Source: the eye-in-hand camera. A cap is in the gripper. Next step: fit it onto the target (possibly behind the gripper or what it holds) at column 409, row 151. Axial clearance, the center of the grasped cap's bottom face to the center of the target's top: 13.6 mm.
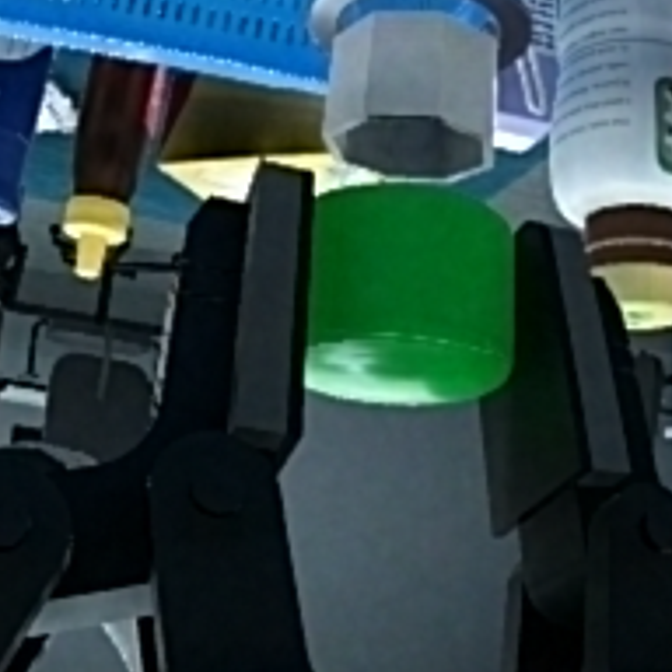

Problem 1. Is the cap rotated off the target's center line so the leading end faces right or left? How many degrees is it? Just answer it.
left, 1°
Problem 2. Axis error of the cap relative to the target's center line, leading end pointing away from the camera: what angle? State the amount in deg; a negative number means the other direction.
9
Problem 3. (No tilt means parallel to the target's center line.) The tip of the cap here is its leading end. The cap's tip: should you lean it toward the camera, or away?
toward
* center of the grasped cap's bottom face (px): [399, 239]
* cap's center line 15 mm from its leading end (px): [392, 345]
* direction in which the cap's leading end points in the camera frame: [0.05, -0.90, 0.43]
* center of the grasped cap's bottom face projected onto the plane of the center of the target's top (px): [406, 146]
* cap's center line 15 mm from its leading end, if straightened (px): [390, 349]
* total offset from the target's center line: 1.7 mm
